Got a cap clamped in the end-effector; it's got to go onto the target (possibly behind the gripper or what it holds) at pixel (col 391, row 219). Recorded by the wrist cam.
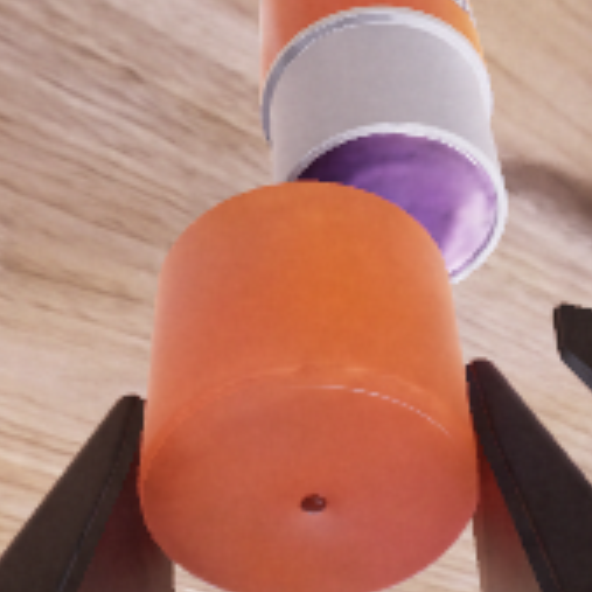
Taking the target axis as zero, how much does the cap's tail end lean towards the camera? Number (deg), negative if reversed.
6
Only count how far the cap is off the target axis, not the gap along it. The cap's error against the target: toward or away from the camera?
Toward
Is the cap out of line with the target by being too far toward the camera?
Yes
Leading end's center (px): (305, 304)
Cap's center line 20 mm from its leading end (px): (311, 460)
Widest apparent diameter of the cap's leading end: 295 px
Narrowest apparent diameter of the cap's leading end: 230 px
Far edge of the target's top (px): (395, 303)
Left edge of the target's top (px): (272, 229)
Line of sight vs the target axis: 41°
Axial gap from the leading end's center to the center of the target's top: 15.5 mm
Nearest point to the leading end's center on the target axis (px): (405, 325)
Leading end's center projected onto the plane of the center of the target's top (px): (300, 196)
